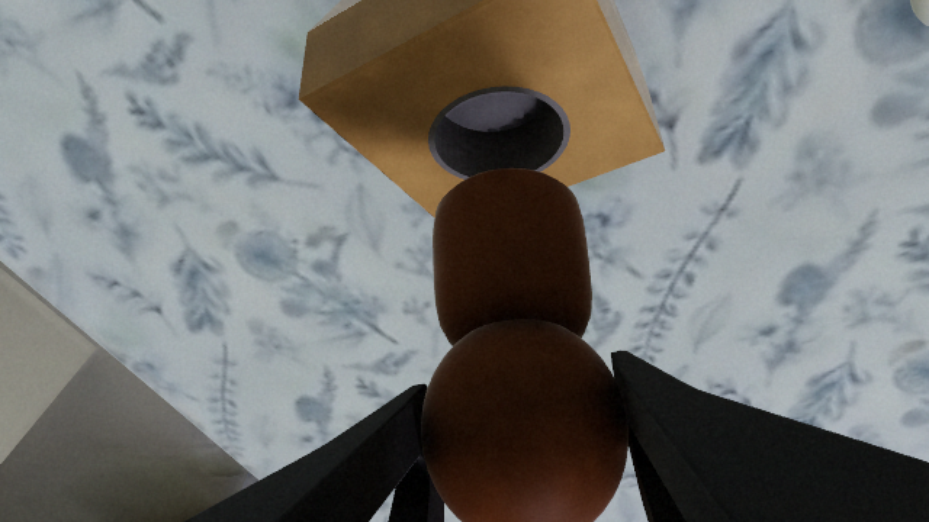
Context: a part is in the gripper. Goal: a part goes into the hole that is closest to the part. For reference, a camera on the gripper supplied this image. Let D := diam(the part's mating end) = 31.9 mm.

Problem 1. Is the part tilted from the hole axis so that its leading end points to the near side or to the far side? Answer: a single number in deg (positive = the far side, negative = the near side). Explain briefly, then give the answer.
If it were straight, the part would be seen about 55° from end-on
It's seen about 53° from end-on
Its back end leans 55 - 53 = 2° to the near side, so its leading end points to the far side
Answer: 2
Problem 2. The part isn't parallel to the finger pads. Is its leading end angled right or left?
right
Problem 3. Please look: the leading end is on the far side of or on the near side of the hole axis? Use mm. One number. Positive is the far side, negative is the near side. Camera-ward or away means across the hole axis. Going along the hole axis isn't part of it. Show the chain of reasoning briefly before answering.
Leading end at (506, 210), hole at (499, 139)
Gap along the axis ≈ 30.0 mm
Pushed straight in, it lands at (496, 110)
Its miss has a component of 30.0 px to the near side
Scale that way ≈ 2.77 px/mm
Offset = 30.0 / 2.77 = 10.8 mm
Answer: -10.8
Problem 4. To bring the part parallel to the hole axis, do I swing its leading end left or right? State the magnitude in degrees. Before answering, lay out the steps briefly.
Leading end at (506, 210)
50 mm back along its center line: (524, 440)
If it were straight, that would be at (528, 443)
The difference has a component of 3.8 px left
At about 5.75 px/mm, that's 3.8 / 5.75 = 0.7 mm
Its back end leans asin(0.7 / 50) = 1° that way, so its leading end points right
Answer: left, 1 deg
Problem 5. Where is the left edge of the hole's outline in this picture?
(435, 147)
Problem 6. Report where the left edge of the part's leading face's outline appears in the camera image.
(437, 216)
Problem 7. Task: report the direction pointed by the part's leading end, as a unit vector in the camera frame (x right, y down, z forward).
[-0.03, -0.84, 0.54]
